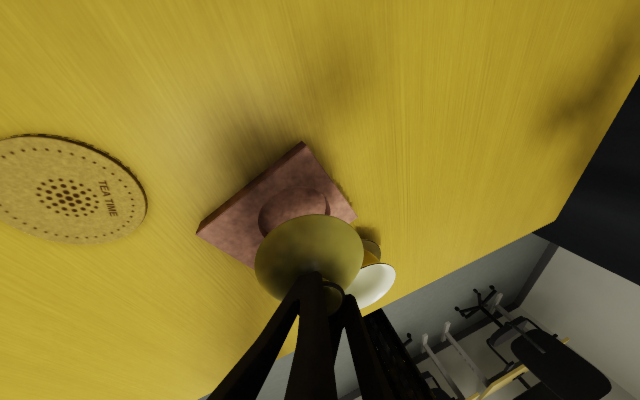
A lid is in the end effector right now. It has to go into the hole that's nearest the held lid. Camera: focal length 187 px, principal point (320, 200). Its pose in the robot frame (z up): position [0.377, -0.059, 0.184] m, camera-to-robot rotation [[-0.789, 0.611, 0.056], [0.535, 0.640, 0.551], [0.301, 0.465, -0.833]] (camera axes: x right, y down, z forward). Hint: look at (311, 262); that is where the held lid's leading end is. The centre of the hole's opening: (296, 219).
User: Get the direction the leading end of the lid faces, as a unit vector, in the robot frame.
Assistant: [-0.03, 0.16, -0.99]

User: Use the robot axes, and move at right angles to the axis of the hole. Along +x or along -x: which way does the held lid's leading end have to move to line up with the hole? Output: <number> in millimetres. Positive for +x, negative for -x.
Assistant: 6.1

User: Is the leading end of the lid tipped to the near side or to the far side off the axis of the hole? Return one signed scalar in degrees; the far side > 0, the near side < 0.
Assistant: 8

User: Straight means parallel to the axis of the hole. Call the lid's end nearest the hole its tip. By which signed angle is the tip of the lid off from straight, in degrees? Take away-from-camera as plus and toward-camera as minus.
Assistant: +8°

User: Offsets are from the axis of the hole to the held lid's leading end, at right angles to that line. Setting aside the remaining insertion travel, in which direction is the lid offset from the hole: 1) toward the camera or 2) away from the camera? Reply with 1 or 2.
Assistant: 1

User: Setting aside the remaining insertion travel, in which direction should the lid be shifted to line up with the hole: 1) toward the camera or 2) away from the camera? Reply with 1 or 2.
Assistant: 2

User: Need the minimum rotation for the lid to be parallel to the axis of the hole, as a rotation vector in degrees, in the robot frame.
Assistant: [-9, -1, 0]

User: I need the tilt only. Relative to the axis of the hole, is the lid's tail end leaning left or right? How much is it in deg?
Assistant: Left, 5 deg

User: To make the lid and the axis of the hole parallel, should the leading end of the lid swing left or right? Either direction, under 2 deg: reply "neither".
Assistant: Left
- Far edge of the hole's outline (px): (305, 244)
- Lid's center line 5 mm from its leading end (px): (312, 267)
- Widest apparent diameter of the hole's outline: 74 px
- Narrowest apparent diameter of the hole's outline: 59 px
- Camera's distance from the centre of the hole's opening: 20.7 cm
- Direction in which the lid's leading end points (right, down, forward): [-0.19, -0.37, 0.91]
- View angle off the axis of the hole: 36 deg
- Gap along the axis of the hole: 77.3 mm
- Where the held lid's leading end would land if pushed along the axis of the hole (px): (292, 207)
